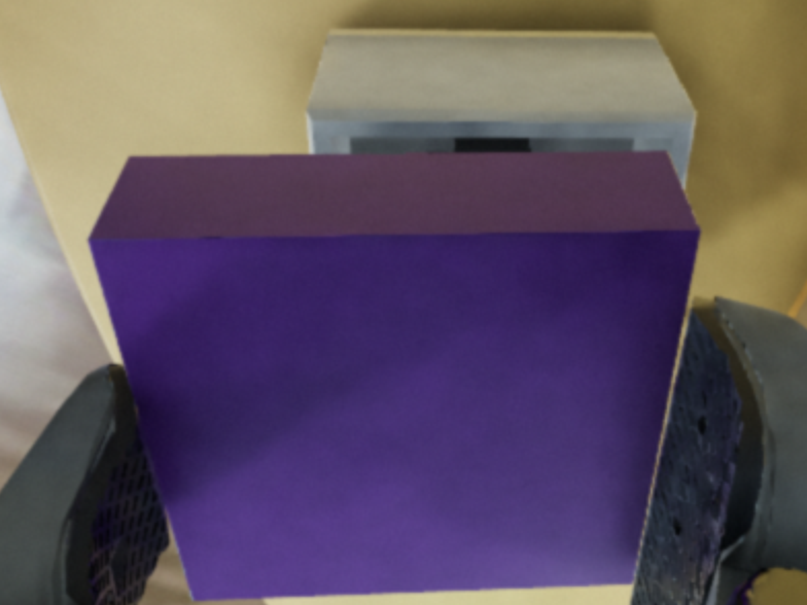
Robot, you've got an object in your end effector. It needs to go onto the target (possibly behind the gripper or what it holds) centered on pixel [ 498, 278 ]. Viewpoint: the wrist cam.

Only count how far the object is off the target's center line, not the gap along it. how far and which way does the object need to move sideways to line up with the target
13.6 mm right

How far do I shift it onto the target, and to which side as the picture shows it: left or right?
13.6 mm to the right

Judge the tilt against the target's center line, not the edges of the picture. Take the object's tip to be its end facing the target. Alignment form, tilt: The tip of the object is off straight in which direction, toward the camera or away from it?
The tip is off straight by 3° toward the camera.

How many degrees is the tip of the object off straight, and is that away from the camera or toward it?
3°, toward the camera

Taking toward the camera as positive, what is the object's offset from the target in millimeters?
1.7 mm

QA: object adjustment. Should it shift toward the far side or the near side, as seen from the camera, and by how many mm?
Far side, 1.7 mm
